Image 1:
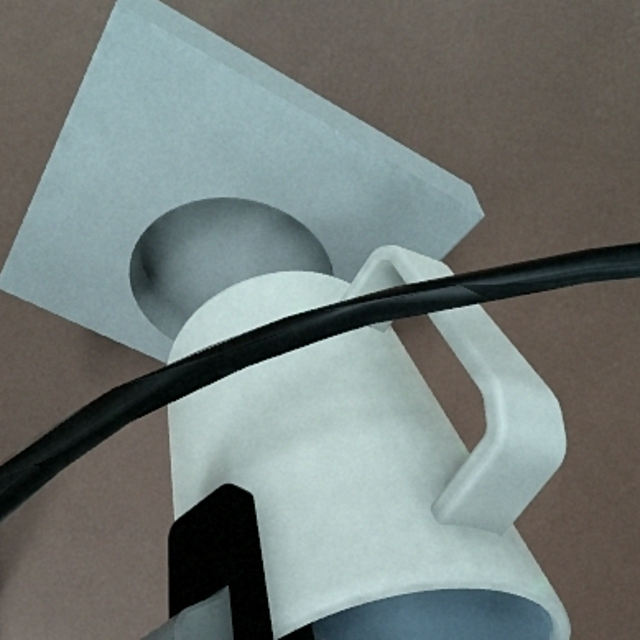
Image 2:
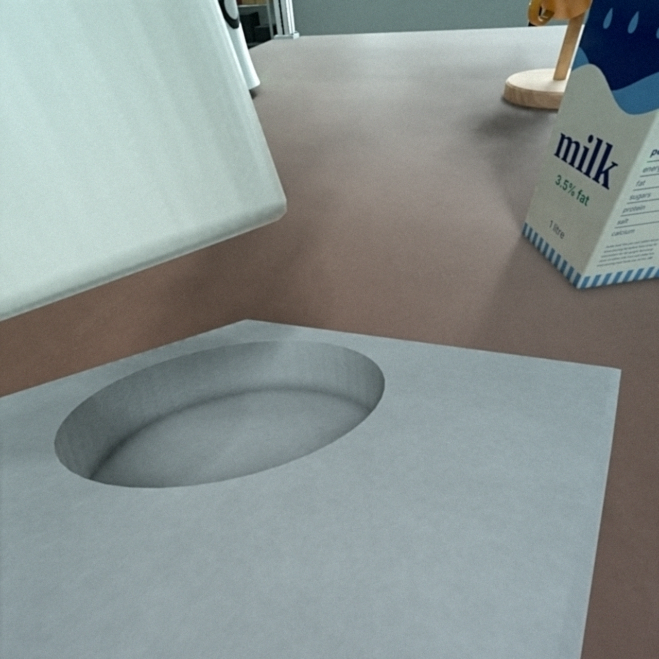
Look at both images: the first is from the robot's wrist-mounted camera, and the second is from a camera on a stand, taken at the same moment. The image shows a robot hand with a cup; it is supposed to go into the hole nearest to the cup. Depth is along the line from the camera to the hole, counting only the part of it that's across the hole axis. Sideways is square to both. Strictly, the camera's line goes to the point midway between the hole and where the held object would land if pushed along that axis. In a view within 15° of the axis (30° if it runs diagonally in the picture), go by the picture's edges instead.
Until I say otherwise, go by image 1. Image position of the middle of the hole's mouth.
[230, 285]
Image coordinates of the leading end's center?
[278, 361]
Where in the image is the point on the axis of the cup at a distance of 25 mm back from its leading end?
[295, 414]
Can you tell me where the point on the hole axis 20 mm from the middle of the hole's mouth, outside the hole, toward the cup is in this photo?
[225, 320]
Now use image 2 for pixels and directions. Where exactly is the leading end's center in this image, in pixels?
[152, 265]
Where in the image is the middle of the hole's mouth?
[233, 387]
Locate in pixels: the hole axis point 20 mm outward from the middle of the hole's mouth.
[221, 314]
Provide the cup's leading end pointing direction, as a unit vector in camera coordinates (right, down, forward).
[0.33, 0.90, 0.29]
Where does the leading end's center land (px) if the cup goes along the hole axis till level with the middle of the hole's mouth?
[176, 379]
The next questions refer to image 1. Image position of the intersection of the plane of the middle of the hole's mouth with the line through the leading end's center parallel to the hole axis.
[281, 300]
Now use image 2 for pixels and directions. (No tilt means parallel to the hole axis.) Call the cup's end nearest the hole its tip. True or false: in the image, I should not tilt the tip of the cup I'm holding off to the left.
False
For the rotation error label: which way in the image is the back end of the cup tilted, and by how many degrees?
Left, 14°
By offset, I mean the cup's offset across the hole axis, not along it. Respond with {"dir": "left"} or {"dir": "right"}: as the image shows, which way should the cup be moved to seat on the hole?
{"dir": "right"}
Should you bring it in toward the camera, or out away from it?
In toward the camera
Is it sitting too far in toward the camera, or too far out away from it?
Too far out away from it
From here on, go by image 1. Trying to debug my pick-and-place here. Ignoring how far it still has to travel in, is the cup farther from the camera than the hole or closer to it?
Farther
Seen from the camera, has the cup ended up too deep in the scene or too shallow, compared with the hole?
Too deep
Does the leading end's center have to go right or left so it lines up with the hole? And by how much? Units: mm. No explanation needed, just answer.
20.2 mm left
